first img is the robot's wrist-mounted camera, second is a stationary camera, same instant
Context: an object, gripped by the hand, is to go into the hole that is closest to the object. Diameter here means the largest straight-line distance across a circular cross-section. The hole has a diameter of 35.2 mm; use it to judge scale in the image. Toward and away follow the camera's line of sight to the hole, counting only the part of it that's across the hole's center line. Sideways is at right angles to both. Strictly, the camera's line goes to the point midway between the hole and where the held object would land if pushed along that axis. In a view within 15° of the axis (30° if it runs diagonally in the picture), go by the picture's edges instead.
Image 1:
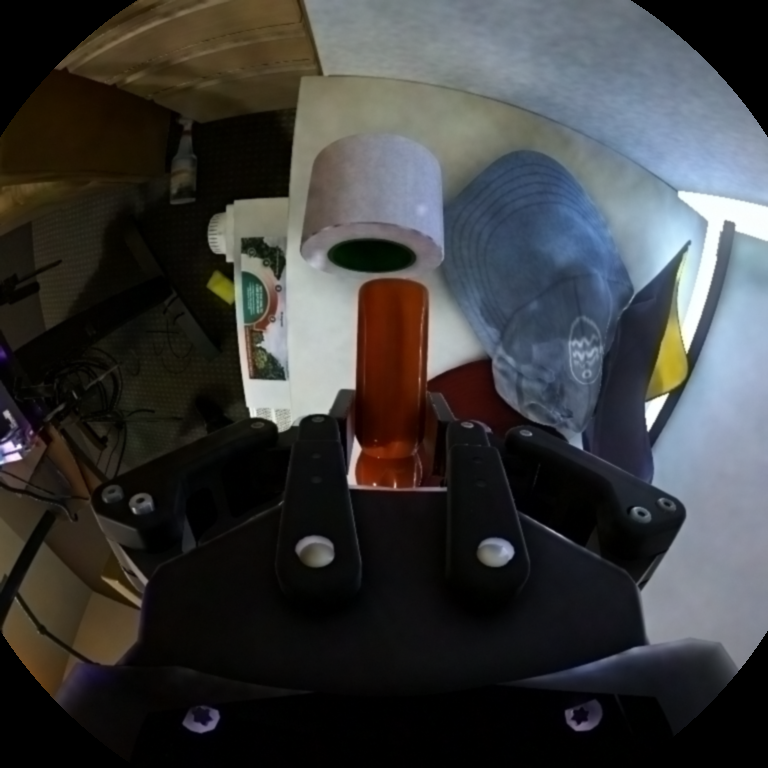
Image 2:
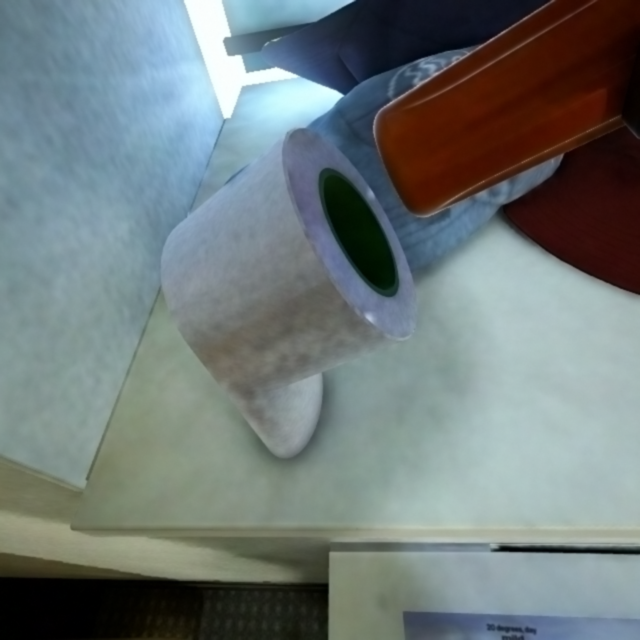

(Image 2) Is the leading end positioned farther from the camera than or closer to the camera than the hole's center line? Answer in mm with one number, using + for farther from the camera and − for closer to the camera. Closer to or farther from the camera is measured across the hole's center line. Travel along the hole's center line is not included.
+5.2
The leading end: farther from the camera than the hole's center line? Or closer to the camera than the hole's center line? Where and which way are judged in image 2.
farther
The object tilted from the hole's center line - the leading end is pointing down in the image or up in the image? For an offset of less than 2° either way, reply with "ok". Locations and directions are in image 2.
up
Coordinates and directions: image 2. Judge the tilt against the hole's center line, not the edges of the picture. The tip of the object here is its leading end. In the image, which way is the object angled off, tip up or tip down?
Tip up
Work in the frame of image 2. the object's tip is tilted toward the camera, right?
yes
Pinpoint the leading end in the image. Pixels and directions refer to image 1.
(394, 283)
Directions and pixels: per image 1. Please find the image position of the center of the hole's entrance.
(371, 257)
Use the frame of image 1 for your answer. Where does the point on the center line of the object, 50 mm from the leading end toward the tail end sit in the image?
(390, 402)
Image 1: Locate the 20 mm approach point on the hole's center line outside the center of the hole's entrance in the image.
(369, 300)
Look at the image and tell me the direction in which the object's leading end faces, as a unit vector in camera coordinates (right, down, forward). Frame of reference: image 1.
[0.03, -0.99, -0.10]
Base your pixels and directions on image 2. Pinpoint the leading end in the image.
(392, 171)
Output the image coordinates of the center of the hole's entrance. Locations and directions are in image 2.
(362, 232)
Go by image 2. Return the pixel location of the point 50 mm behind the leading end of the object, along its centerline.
(612, 51)
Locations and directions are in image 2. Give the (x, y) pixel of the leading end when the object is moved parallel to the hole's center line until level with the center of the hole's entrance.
(350, 198)
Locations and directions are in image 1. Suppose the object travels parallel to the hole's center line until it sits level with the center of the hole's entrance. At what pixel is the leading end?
(394, 254)
